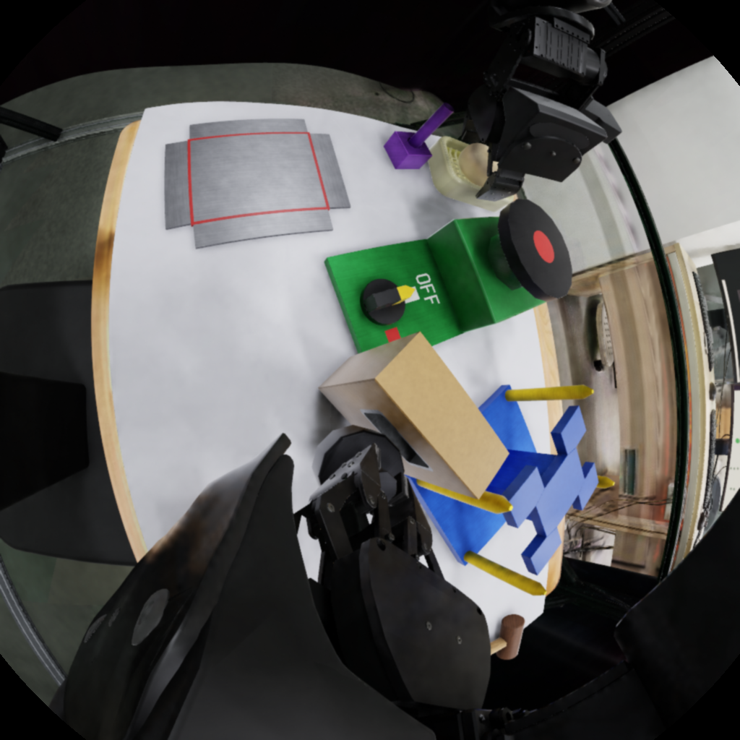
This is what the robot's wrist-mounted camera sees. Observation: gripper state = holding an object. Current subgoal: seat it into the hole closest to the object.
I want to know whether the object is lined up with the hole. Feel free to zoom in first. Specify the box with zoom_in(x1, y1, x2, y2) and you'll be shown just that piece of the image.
zoom_in(320, 380, 470, 530)
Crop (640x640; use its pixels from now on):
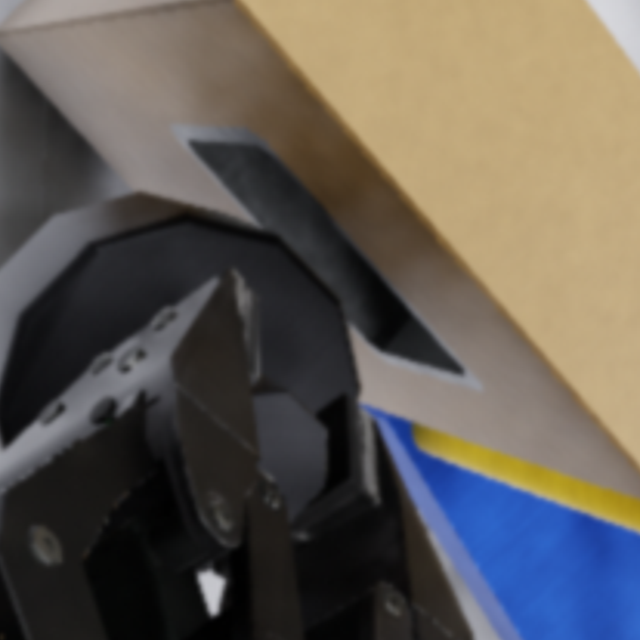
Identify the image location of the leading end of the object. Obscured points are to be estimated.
[280, 254]
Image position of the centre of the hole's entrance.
[325, 258]
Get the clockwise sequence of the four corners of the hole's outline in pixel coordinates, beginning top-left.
[182, 139], [262, 144], [472, 378], [376, 350]
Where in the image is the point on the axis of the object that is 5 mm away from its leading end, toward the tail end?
[260, 276]
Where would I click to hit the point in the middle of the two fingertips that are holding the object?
[237, 396]
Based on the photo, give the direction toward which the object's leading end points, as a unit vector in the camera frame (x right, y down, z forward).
[0.68, -0.68, 0.27]
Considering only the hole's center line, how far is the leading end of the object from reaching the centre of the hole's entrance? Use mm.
5 mm
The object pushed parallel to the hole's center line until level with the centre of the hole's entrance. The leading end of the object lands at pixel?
[298, 235]
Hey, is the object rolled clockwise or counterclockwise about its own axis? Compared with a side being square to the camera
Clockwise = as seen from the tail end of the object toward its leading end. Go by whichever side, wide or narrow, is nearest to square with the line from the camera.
clockwise
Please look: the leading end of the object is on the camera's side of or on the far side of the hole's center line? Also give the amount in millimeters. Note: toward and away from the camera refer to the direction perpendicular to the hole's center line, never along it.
0 mm
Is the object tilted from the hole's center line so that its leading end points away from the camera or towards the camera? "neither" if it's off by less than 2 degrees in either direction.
towards
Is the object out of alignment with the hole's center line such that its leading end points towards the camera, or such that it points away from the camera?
towards
